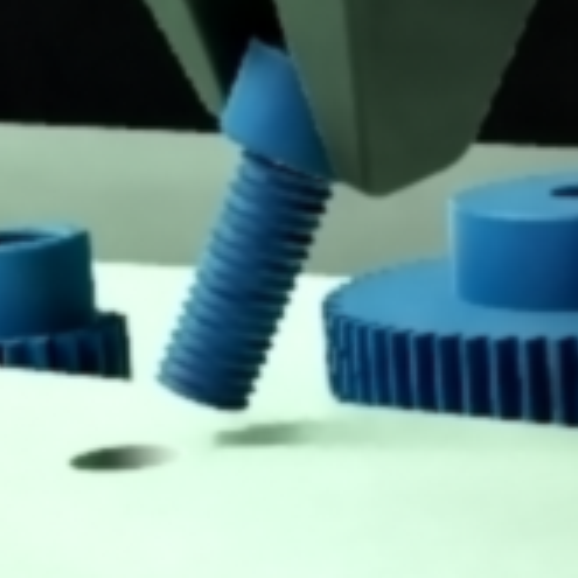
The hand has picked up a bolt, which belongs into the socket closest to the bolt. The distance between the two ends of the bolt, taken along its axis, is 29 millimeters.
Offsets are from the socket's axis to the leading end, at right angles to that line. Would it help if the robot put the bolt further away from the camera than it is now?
No
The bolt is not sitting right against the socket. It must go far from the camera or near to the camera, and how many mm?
Near to the camera, by 4.7 mm.
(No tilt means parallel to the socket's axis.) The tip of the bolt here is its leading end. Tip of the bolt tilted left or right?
Left
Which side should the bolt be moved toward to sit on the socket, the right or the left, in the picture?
left
